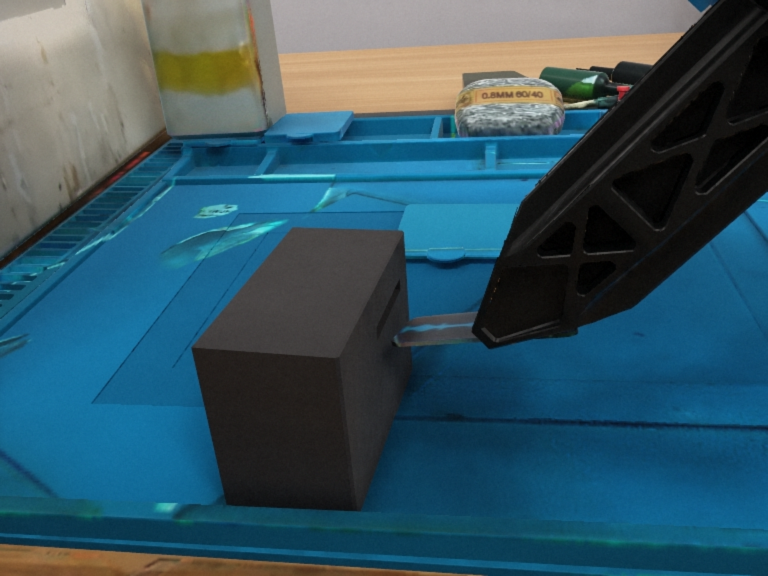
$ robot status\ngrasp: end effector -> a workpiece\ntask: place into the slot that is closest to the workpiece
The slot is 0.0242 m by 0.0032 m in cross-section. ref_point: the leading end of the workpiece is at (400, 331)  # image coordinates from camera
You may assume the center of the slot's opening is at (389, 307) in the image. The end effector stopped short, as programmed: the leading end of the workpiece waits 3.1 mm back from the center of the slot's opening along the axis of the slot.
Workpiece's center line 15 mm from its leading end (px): (462, 327)
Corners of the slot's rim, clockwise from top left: (399, 278), (400, 289), (377, 340), (376, 328)
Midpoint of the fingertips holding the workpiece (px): (488, 323)
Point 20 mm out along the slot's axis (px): (473, 312)
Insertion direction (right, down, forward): [-0.97, -0.05, 0.24]
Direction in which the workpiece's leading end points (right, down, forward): [-0.94, 0.09, 0.33]
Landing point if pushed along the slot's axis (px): (387, 330)
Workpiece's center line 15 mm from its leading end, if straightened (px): (464, 335)
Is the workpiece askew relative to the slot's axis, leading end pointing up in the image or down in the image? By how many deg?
Down, 7°
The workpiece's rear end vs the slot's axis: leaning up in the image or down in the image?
Up
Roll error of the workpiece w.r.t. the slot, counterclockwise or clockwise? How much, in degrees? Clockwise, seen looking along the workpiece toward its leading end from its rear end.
Clockwise, 14°
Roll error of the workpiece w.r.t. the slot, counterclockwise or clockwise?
Clockwise
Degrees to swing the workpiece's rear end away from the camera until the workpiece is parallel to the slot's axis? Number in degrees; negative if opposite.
6
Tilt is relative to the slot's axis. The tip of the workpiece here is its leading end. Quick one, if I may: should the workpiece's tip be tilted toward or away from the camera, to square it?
Toward
